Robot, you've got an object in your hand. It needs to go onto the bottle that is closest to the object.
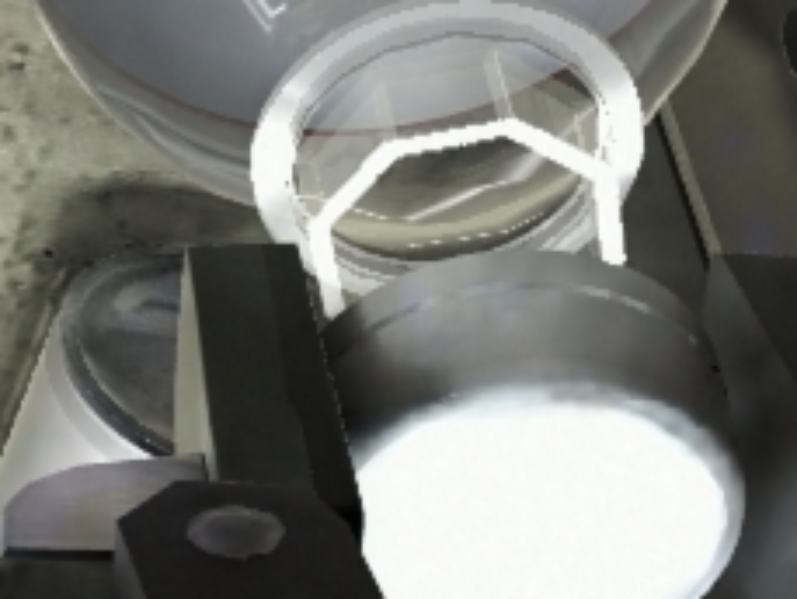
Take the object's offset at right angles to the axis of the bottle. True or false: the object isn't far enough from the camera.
True

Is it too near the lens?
Yes

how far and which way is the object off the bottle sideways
0.6 mm left

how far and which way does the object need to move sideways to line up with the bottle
0.6 mm right
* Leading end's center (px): (497, 407)
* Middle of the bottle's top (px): (468, 245)
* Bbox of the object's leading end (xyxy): [281, 245, 718, 553]
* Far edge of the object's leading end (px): (532, 550)
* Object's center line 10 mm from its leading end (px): (521, 524)
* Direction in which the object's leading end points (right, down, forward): [-0.01, -0.61, 0.79]
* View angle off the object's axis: 46°
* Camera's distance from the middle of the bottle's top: 18.4 cm

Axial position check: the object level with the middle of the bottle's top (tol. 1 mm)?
No
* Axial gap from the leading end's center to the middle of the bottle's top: 17.8 mm
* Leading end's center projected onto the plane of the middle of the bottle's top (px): (455, 225)
